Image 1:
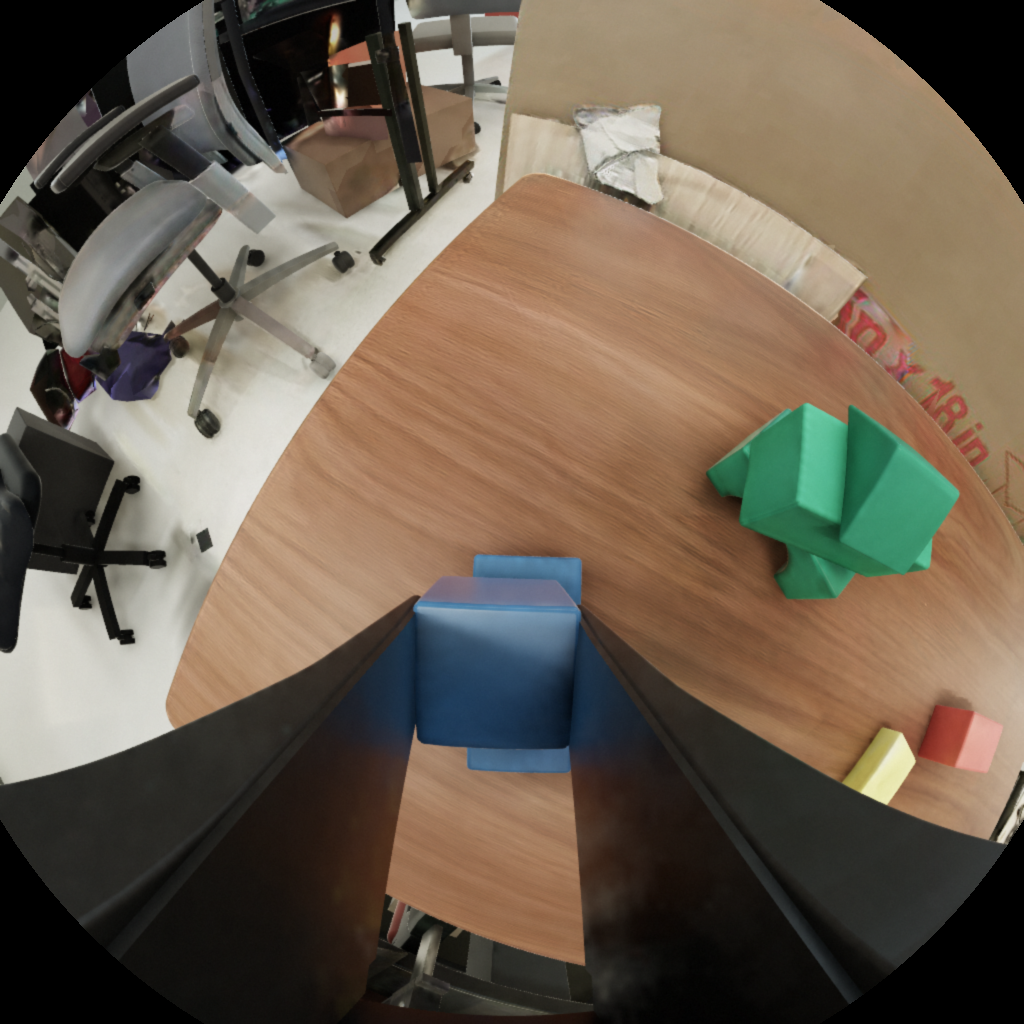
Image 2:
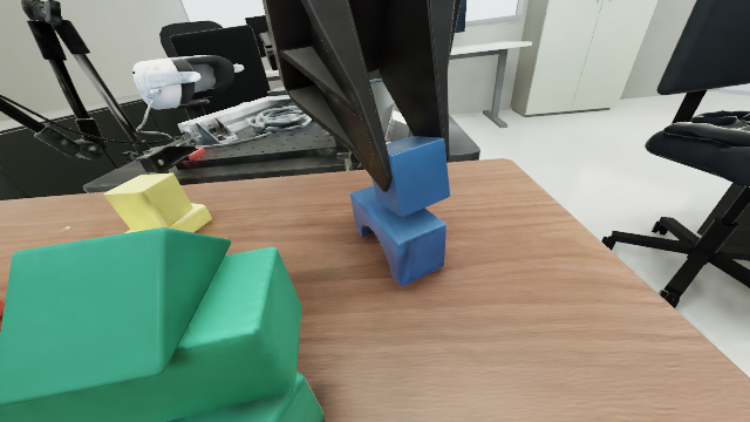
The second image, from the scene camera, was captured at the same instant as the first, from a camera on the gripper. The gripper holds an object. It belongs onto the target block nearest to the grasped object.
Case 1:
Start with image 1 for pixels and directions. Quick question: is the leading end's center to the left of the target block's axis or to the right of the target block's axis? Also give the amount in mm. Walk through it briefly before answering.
Leading end at (497, 634), target block at (523, 670)
Gap along the axis ≈ 6.4 mm
Pushed straight on, it lands at (498, 632)
Its miss has a component of 25.7 px left
Scale that way ≈ 3.9 px/mm
Offset = 25.7 / 3.9 = 6.6 mm
So: left, 6.6 mm
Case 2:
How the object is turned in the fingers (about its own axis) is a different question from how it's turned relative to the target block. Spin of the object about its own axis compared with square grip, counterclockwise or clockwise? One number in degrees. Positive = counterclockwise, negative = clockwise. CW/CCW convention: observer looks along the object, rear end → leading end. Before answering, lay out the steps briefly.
Across its leading end, its midline runs from (437, 631) to (556, 636)
Square in the fingers, that would run from (437, 630) to (556, 637)
So it's rolled about 1° counterclockwise
So: 1
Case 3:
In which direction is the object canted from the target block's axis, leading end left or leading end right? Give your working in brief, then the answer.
Leading end at (497, 634)
20 mm back along its center line: (495, 664)
If it were straight, that would be at (492, 646)
The difference has a component of 2.7 px right
At about 5.16 px/mm, that's 2.7 / 5.16 = 0.5 mm
Its rear end leans asin(0.5 / 20) = 1° that way, so its leading end points left
So: left
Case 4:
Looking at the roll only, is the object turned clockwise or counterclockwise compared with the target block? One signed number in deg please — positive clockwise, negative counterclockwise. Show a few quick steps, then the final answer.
Across its leading end, its midline runs from (437, 631) to (556, 636)
Matched to the target block, that would run from (437, 631) to (556, 636)
So it's rolled about 0°
So: 0
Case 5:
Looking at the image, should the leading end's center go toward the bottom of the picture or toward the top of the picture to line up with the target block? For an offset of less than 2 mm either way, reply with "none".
down
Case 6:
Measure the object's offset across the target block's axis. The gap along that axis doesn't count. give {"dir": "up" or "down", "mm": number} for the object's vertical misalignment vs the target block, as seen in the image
{"dir": "up", "mm": 10.2}
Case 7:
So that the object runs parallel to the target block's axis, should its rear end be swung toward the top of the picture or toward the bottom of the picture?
up
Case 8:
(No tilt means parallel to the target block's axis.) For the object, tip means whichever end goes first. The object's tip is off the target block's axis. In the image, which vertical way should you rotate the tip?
Down
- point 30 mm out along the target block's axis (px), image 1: (527, 701)
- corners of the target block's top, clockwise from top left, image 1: (473, 553), (583, 557), (572, 774), (465, 771)
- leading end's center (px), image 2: (412, 199)
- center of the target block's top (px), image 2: (392, 206)
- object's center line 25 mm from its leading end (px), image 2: (403, 153)
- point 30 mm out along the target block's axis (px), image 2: (387, 155)
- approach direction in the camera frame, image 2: [0.10, 0.83, 0.54]
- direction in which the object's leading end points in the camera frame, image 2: [0.22, 0.89, 0.40]
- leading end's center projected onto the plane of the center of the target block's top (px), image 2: (412, 209)
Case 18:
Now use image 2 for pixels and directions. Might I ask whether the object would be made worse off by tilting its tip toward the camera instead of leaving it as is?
Yes
